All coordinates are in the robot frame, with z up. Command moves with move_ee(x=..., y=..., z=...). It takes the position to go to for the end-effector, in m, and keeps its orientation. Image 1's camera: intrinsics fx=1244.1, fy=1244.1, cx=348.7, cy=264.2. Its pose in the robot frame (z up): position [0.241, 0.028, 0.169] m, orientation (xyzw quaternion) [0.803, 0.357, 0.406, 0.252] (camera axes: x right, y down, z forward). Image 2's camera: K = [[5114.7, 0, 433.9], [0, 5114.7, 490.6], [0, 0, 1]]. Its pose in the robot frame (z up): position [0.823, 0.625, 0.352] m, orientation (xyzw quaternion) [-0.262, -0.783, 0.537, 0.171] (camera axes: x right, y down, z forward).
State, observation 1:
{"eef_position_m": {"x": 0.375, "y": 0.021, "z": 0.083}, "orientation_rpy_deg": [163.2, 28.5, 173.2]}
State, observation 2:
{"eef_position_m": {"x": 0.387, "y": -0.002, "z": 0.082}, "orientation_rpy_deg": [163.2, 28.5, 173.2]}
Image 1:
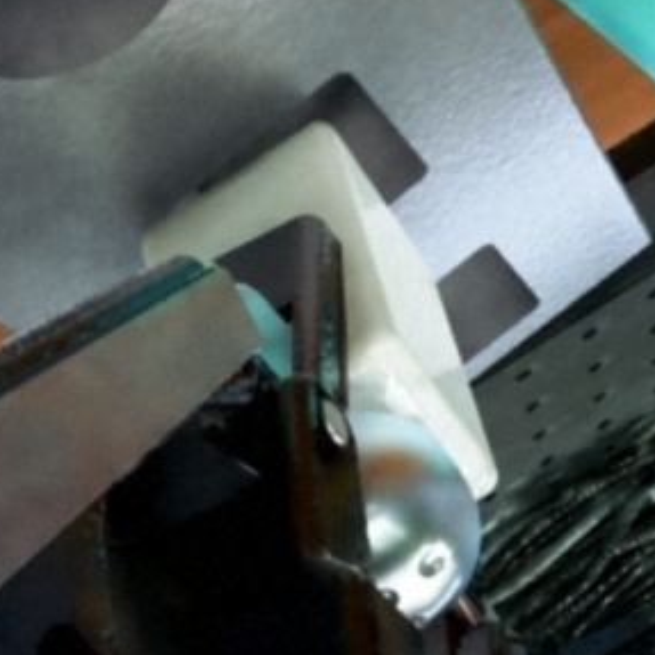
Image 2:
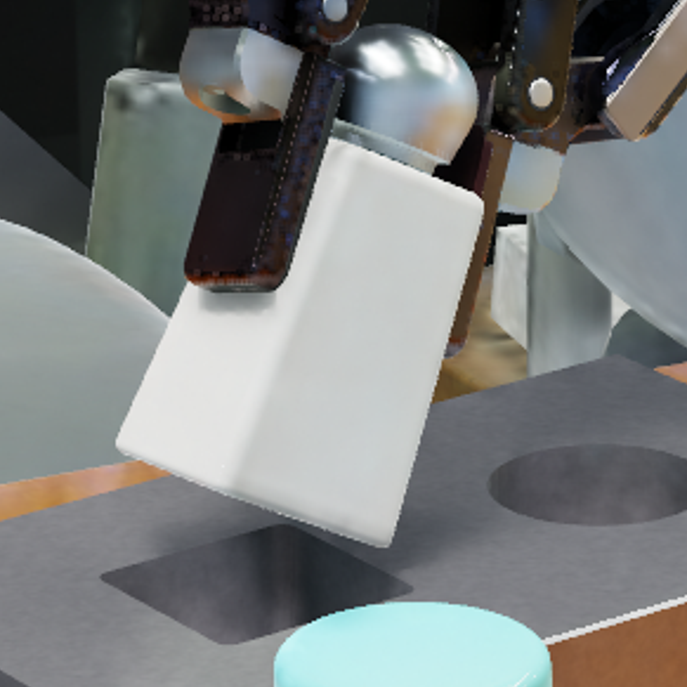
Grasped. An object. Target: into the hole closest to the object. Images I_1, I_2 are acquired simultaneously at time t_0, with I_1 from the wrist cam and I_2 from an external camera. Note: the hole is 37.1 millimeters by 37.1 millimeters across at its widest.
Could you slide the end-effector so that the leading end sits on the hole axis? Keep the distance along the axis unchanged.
move_ee(x=0.391, y=0.005, z=0.082)
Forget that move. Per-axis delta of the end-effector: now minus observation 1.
{"x": 0.012, "y": -0.023, "z": -0.001}
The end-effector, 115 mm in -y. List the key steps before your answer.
Now at {"x": 0.387, "y": -0.002, "z": 0.082}
Move by {"x": 0.000, "y": -0.115, "z": 0.000}
x: 0.387 + 0.000 = 0.387
y: -0.002 - 0.115 = -0.117
z: 0.082 + 0.000 = 0.082
So: move_ee(x=0.387, y=-0.117, z=0.082)
